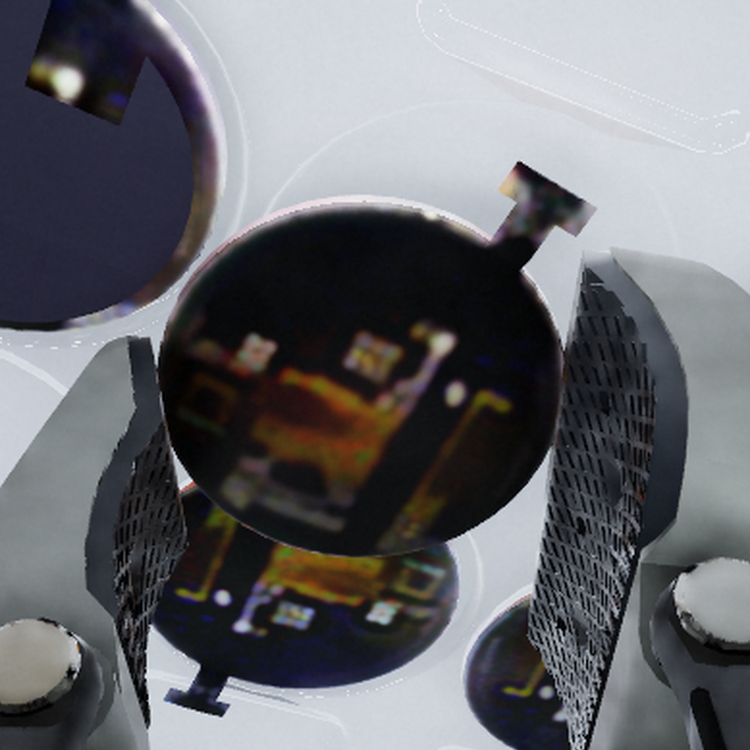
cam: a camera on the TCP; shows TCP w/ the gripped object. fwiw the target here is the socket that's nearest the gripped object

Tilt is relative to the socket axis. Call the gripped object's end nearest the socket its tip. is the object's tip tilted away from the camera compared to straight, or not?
yes

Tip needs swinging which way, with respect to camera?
Toward the camera.

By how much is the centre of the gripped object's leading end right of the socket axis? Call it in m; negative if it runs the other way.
-0.0118

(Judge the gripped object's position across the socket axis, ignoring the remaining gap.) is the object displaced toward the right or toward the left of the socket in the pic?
toward the left

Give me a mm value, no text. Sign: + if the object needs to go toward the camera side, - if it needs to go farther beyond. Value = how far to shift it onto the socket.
7.9

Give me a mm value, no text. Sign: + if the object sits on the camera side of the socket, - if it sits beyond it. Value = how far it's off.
-7.9

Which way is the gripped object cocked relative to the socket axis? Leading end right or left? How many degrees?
Left, 1.5 degrees

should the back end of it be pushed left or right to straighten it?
left
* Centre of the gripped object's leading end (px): (361,384)
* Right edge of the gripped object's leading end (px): (562,376)
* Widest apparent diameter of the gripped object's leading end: 403 px
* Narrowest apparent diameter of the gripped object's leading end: 349 px
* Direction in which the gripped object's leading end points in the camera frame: [0.00, -0.51, 0.86]
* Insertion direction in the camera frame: [0.02, -0.63, 0.77]
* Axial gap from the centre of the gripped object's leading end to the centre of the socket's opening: 0.0043 m
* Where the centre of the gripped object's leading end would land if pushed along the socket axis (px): (361,361)
